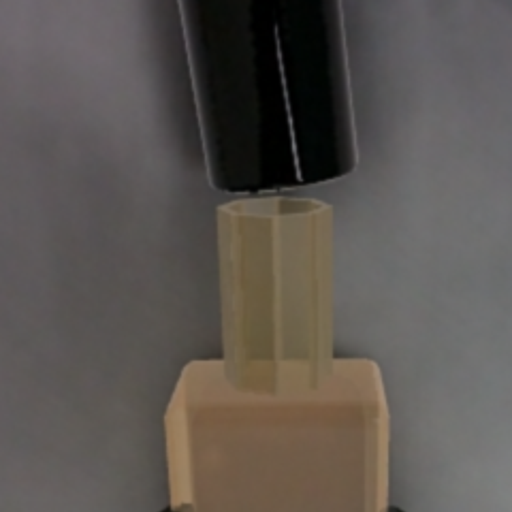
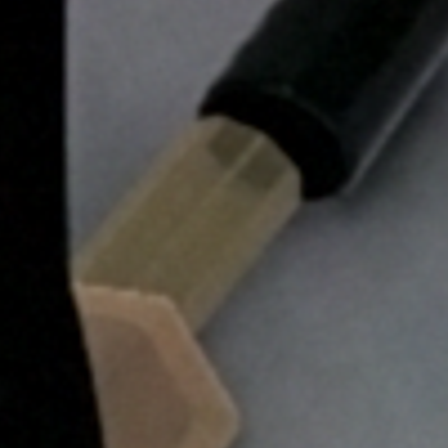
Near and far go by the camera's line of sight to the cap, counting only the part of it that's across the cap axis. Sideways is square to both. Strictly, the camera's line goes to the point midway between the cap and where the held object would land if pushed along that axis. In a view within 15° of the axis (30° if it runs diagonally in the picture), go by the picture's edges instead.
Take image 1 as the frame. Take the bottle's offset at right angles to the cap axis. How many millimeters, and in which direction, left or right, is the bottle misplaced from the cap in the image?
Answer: 2.0 mm, left
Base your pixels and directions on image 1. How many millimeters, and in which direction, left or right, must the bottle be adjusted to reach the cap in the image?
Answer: 2.0 mm, right
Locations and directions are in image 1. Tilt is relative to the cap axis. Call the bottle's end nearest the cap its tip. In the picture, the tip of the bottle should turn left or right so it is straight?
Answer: left
